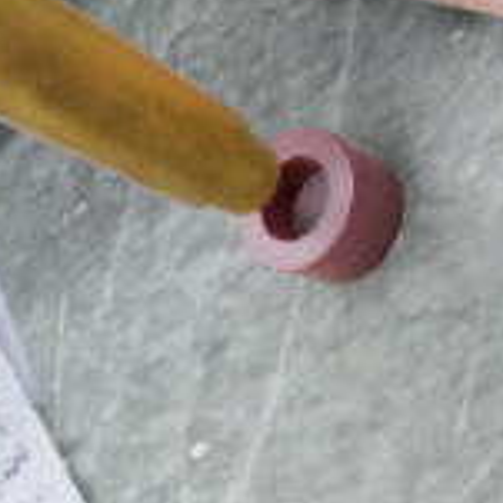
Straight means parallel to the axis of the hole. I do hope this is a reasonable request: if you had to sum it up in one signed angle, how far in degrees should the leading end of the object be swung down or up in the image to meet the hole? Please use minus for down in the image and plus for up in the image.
+5.8°
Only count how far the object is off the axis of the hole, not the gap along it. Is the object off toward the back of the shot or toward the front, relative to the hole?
Toward the front
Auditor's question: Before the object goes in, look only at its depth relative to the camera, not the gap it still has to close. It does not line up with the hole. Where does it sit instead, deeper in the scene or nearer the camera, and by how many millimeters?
Nearer the camera, 4.7 mm
